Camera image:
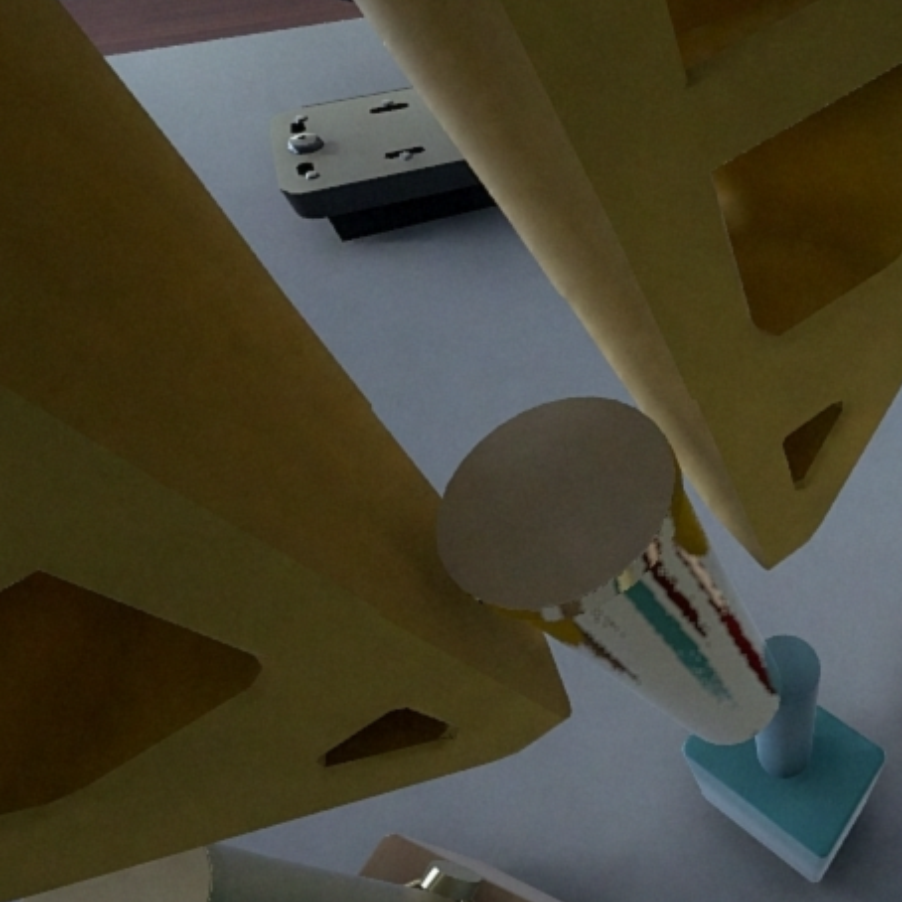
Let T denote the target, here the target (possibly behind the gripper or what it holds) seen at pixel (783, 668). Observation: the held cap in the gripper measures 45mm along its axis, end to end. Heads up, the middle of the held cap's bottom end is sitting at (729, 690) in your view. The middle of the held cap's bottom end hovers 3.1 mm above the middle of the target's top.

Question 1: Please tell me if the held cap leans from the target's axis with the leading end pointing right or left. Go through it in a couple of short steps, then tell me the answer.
Leading end at (729, 690)
30 mm back along its center line: (641, 590)
If it were straight, that would be at (703, 560)
The difference has a component of 63.5 px left
At about 12.76 px/mm, that's 63.5 / 12.76 = 5.0 mm
Its top leans asin(5.0 / 30) = 10° that way, so its leading end points right
=> right
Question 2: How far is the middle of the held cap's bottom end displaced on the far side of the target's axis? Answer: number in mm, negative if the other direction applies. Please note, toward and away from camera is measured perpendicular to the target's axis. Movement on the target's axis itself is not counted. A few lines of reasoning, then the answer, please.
Leading end at (729, 690), target at (783, 668)
Gap along the axis ≈ 3.1 mm
Pushed straight on, it lands at (731, 699)
Its miss has a component of 23.5 px to the near side
Scale that way ≈ 7.78 px/mm
Offset = 23.5 / 7.78 = 3.0 mm
=> -3.0
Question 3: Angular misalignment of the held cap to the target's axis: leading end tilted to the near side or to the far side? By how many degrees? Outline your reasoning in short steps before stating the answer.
Leading end at (729, 690)
30 mm back along its center line: (641, 590)
If it were straight, that would be at (703, 560)
The difference has a component of 20.3 px to the near side
At about 10.91 px/mm, that's 20.3 / 10.91 = 1.9 mm
Its top leans asin(1.9 / 30) = 4° that way, so its leading end points to the far side
=> 4° to the far side
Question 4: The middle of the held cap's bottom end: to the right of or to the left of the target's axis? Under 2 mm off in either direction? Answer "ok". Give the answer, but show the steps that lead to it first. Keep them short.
Leading end at (729, 690), target at (783, 668)
Gap along the axis ≈ 3.1 mm
Pushed straight on, it lands at (731, 699)
Its miss has a component of 54.7 px left
Scale that way ≈ 8.11 px/mm
Offset = 54.7 / 8.11 = 6.7 mm
=> left
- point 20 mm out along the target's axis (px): (782, 594)
